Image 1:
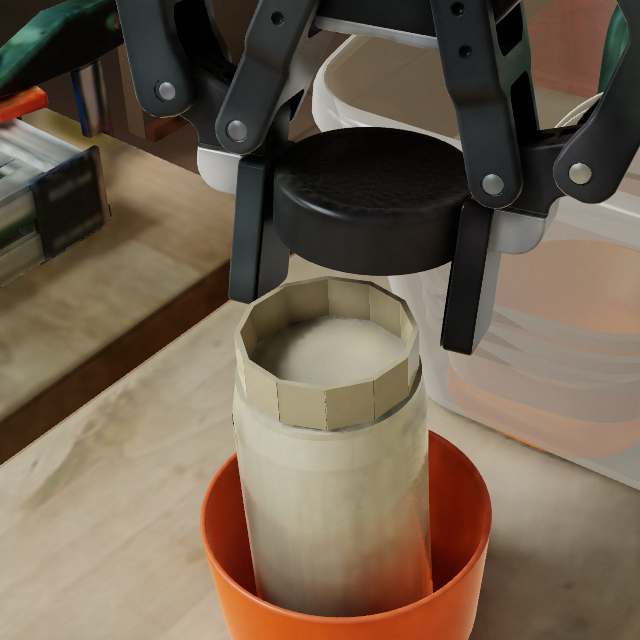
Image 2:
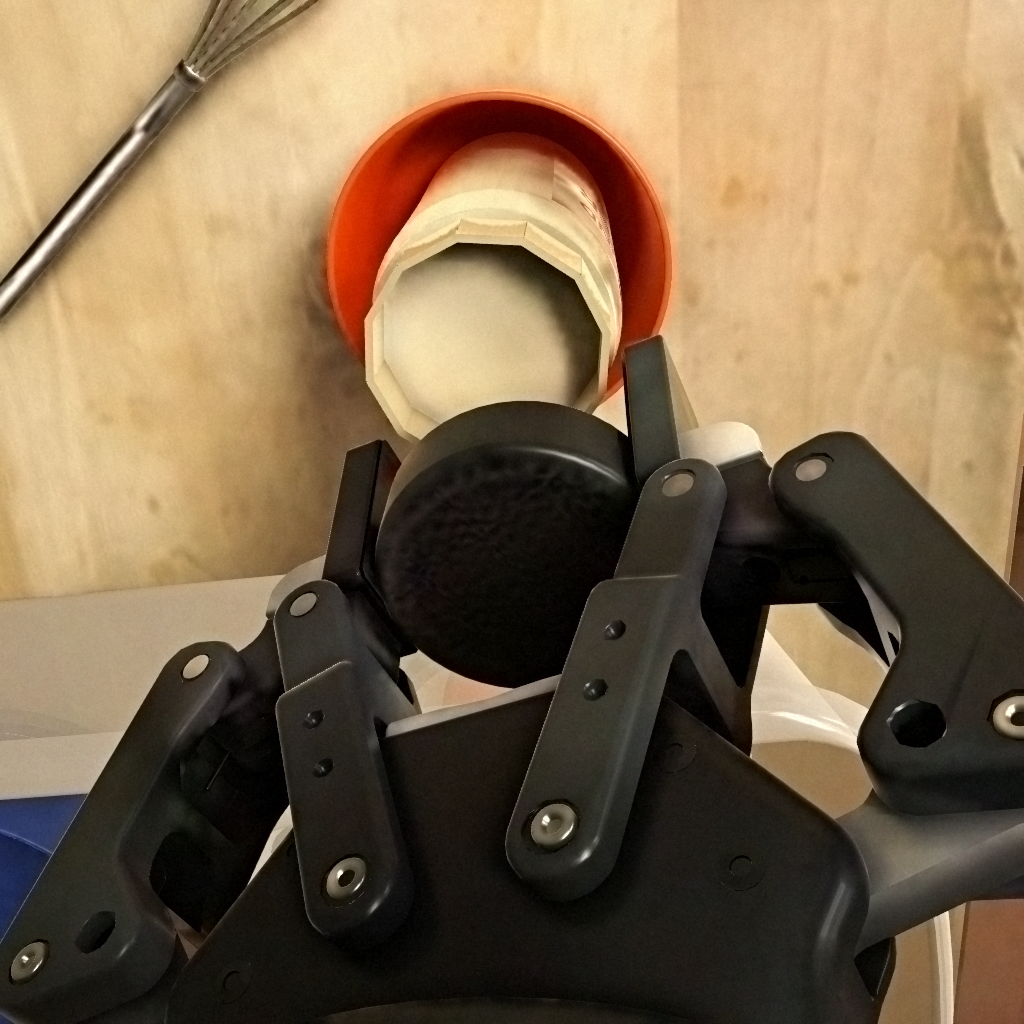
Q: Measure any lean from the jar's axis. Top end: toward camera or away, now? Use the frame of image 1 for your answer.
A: away
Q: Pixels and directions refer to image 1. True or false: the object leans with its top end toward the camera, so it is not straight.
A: False
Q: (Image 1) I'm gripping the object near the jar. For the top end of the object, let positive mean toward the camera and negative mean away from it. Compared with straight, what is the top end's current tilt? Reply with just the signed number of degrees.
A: -5
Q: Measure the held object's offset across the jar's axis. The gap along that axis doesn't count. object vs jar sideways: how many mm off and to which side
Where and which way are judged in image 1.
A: 12.3 mm, right
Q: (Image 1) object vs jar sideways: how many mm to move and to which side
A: 12.3 mm, left
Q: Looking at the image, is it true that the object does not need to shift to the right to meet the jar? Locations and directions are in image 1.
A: Yes
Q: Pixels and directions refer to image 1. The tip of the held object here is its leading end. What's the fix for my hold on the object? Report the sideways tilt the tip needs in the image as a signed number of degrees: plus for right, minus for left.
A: 5°
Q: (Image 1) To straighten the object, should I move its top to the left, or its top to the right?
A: Top to the left
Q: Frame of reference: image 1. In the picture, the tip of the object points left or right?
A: left
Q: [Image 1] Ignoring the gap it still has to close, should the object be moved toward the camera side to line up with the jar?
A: Yes
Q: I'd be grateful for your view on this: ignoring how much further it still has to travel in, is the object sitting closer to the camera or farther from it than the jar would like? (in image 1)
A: farther
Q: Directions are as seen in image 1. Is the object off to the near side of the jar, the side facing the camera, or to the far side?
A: far
